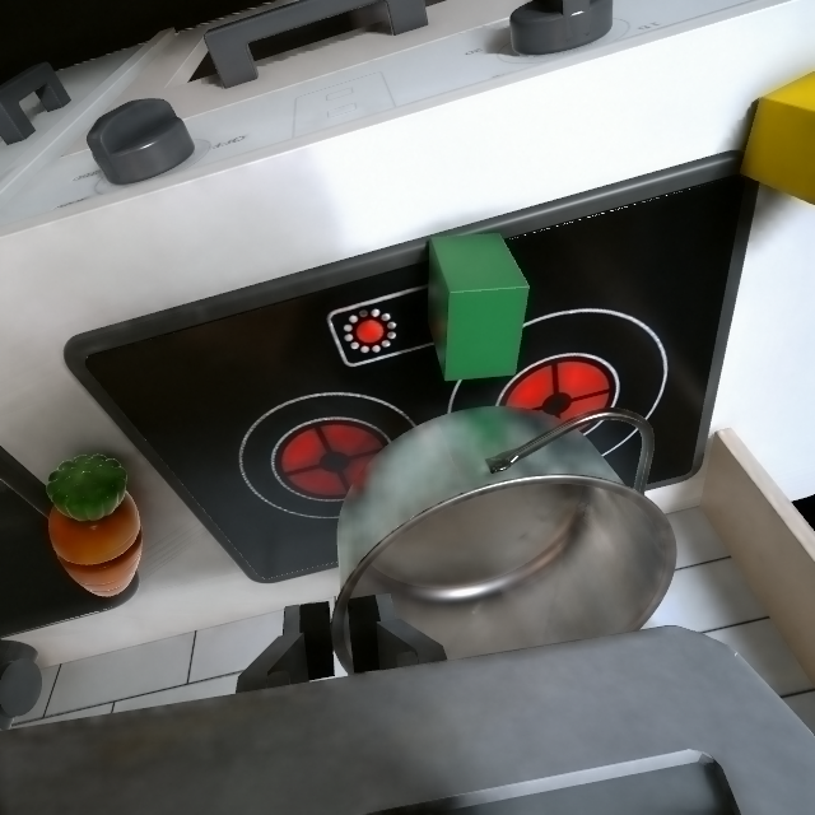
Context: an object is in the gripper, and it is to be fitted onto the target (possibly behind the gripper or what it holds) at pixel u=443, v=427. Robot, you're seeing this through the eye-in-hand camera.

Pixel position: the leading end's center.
x=468, y=505
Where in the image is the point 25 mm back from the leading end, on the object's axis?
x=486, y=551
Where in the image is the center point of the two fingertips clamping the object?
x=339, y=614
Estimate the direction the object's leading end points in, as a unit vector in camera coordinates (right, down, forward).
[-0.18, -0.55, 0.81]
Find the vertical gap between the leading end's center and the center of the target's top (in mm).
49.3
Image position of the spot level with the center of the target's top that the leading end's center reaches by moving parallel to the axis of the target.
x=447, y=423
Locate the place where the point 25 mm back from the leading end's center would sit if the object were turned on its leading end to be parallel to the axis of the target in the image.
x=482, y=557
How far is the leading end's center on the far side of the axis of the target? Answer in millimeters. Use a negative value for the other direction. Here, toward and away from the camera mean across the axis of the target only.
-2.0
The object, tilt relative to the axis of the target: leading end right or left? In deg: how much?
5° left
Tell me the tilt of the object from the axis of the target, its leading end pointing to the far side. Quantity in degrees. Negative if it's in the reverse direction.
7
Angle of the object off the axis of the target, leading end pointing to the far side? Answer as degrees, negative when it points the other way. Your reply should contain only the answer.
7
